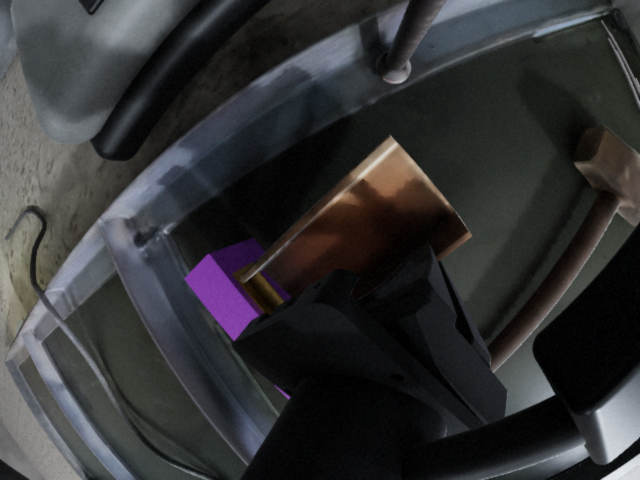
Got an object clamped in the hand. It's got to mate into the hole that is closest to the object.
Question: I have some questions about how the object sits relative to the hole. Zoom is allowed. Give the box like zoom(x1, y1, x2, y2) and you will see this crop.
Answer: zoom(170, 130, 520, 480)
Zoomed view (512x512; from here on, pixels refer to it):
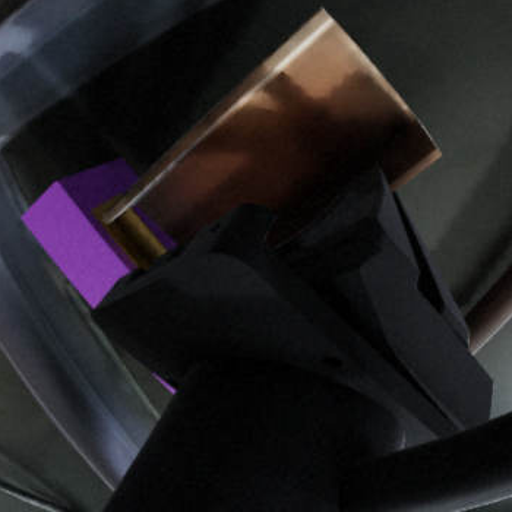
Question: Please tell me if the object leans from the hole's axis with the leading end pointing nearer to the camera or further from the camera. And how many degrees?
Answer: 12° further
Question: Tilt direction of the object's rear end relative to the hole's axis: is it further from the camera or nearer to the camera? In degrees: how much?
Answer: 12° nearer
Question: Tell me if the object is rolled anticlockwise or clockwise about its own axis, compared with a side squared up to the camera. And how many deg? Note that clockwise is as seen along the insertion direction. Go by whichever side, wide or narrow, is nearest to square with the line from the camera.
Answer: 13° anticlockwise
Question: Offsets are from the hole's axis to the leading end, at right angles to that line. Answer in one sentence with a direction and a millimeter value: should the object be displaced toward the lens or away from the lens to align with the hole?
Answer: It should be displaced 5.2 mm away from the lens.
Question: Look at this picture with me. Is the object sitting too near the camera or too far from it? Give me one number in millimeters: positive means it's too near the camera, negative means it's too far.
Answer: +5.2 mm
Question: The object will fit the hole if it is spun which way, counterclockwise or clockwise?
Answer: clockwise
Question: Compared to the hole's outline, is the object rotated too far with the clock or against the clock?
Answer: against
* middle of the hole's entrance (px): (155, 260)
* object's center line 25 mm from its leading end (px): (199, 225)
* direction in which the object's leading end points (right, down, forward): [-0.68, 0.59, 0.43]
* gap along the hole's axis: 10.1 mm
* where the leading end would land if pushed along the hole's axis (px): (150, 262)
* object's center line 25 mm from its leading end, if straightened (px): (203, 222)
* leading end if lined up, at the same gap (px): (169, 249)
